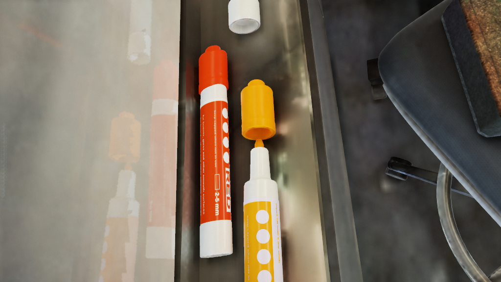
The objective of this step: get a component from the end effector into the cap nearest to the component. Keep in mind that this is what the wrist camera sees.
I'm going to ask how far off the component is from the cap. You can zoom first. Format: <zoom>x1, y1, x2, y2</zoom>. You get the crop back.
<zoom>190, 100, 300, 210</zoom>
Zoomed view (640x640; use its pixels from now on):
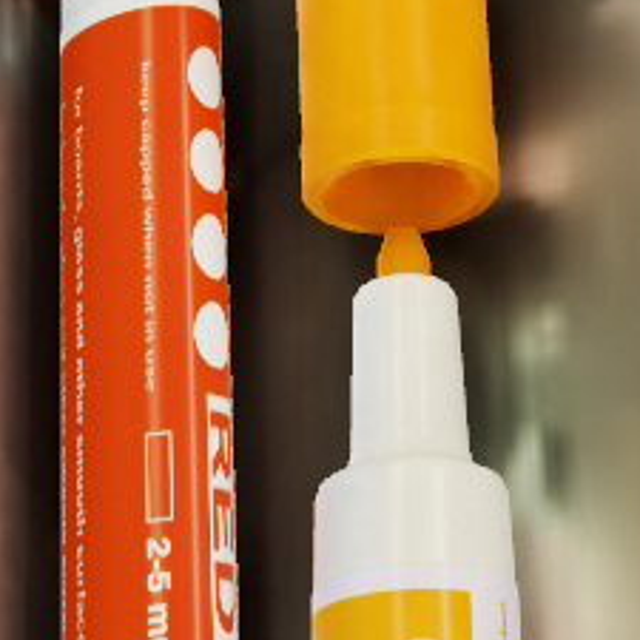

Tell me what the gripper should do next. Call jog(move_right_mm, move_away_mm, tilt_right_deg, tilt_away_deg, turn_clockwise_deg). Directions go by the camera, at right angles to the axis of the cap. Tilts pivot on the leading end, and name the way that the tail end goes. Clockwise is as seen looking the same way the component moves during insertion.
jog(0.0, -3.4, 1, 3, 0)

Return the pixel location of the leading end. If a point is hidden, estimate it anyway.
(402, 229)

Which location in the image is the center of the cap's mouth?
(401, 196)

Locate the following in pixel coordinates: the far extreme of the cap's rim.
(402, 227)

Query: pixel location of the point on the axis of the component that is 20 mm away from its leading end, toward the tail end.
(410, 434)

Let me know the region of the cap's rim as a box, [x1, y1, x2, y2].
[324, 163, 477, 227]

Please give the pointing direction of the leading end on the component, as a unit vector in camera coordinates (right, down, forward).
[-0.02, -0.90, 0.44]

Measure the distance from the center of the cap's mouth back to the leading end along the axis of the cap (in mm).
1.8

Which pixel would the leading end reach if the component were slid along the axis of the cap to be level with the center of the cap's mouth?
(401, 211)
